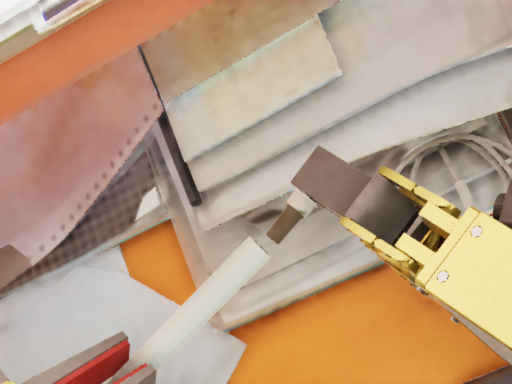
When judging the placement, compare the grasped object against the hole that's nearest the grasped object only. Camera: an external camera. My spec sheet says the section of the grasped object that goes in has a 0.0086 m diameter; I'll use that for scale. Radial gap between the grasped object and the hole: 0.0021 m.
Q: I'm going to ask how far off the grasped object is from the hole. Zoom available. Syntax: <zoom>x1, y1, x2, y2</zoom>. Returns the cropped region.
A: <zoom>220, 160, 330, 270</zoom>
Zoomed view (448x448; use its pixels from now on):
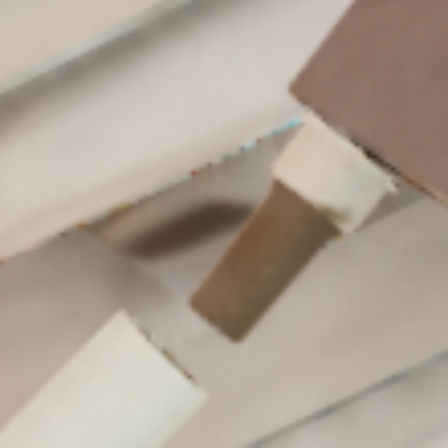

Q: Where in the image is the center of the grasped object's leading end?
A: [212, 324]

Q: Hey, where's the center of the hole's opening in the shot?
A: [164, 353]

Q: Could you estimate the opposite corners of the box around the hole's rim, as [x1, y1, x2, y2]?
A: [126, 315, 202, 390]

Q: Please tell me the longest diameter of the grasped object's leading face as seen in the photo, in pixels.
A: 67 px

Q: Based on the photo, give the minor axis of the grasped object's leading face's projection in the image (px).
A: 3 px

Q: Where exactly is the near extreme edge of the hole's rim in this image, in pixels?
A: [162, 355]

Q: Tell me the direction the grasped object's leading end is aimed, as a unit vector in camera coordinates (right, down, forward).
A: [-0.62, 0.78, -0.07]

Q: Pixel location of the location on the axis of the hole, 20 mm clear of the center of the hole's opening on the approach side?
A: [280, 235]

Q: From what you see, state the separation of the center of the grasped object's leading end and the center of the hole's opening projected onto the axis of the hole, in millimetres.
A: 6.4 mm

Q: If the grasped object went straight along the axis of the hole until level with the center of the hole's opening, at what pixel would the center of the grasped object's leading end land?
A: [175, 362]

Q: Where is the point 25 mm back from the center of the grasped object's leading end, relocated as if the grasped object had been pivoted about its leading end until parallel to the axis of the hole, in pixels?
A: [356, 178]

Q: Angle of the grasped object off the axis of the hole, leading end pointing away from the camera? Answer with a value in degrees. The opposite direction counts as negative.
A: -6

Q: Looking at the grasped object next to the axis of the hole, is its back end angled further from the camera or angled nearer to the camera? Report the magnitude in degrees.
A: further, 6°

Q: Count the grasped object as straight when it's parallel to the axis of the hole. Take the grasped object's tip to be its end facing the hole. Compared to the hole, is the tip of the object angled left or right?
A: Right.

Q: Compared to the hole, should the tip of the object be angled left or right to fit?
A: Left.
